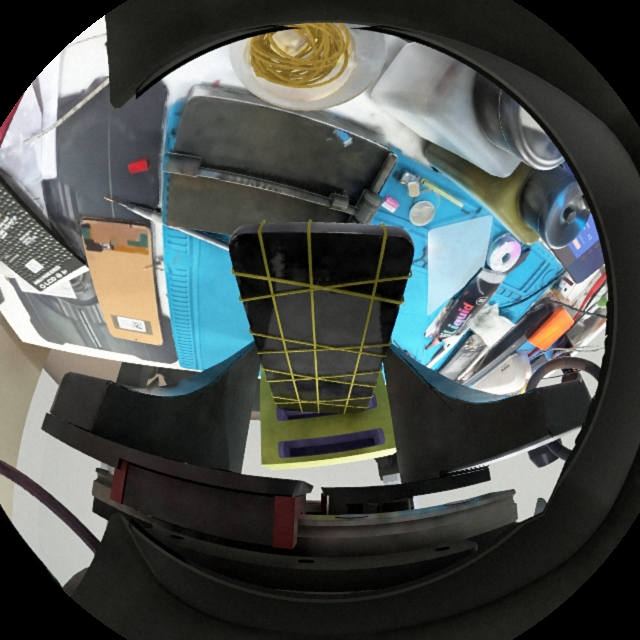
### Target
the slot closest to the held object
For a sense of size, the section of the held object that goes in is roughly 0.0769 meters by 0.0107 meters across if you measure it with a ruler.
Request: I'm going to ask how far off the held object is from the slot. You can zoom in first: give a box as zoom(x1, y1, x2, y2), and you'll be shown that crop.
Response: zoom(180, 150, 490, 460)
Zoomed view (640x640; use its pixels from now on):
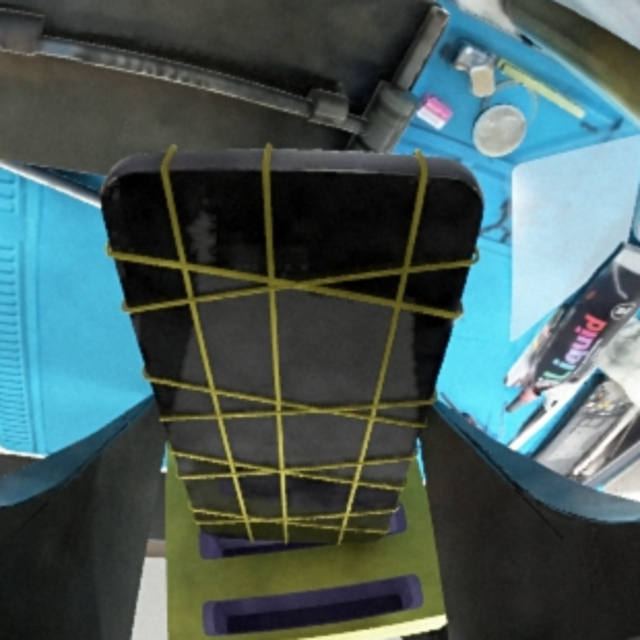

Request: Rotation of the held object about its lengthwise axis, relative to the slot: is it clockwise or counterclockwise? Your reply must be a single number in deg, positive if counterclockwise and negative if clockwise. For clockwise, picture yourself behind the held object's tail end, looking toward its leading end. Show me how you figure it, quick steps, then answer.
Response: Across its leading end, its midline runs from (217, 530) to (367, 535)
Matched to the slot, that would run from (217, 540) to (366, 525)
So it's rolled about 9° clockwise
=> -9

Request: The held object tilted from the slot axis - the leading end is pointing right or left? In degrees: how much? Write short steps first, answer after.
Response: Leading end at (292, 534)
50 mm back along its center line: (292, 476)
If it were straight, that would be at (280, 484)
The difference has a component of 12.8 px right
At about 2.99 px/mm, that's 12.8 / 2.99 = 4.3 mm
Its tail end leans asin(4.3 / 50) = 5° that way, so its leading end points left
=> Left, 5°

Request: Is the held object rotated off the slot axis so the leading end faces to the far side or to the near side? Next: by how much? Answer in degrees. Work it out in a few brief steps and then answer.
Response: If it were straight, the held object would be seen about 20° from end-on
It's seen about 23° from end-on
Its tail end leans 23 - 20 = 3° to the far side, so its leading end points to the near side
=> Near side, 3°
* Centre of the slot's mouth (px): (302, 532)
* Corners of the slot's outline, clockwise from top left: (208, 528), (392, 503), (398, 532), (209, 557)
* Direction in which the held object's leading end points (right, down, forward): [0.01, 0.68, 0.73]
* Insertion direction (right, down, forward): [0.08, 0.63, 0.77]

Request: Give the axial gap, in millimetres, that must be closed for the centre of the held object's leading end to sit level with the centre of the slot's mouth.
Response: Can't tell exactly from this far: roughly 0 to 20 mm. A closer look would help.
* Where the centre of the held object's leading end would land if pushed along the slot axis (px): (293, 536)
